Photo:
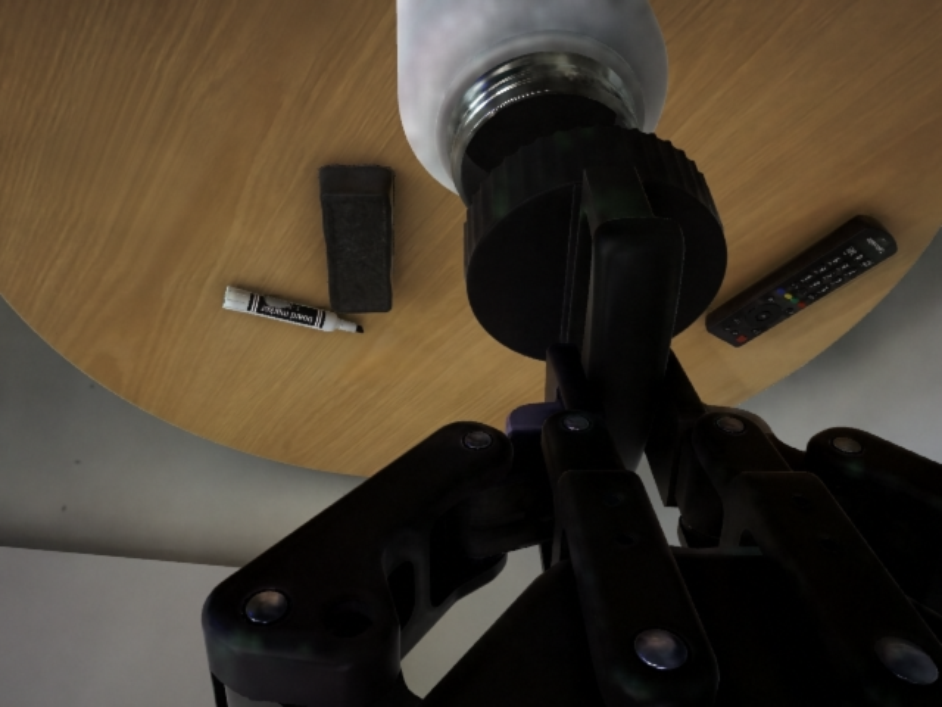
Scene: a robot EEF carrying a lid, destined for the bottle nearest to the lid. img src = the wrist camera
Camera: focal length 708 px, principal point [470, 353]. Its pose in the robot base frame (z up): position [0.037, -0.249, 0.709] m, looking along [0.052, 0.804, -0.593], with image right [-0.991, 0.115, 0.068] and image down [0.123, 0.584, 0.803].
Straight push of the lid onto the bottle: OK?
Not yet. Swing the lid's tail end 2° to the right and 4° further from the camera, pivoting on its leading end. Move the lid 6.9 mm to the left. Then push it straight on.
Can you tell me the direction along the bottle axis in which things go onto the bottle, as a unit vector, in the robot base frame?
[0.00, 0.00, -1.00]
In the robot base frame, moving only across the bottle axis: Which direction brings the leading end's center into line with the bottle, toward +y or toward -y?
+y
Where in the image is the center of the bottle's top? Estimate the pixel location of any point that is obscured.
[547, 171]
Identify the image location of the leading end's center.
[584, 231]
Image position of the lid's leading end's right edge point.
[710, 204]
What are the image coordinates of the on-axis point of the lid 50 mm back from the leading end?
[609, 370]
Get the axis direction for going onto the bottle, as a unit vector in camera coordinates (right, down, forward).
[-0.07, -0.80, 0.59]
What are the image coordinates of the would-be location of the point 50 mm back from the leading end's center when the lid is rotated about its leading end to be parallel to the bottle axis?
[618, 378]
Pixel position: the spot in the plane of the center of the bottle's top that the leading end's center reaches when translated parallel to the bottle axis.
[569, 165]
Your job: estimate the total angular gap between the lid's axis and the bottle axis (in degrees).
5°
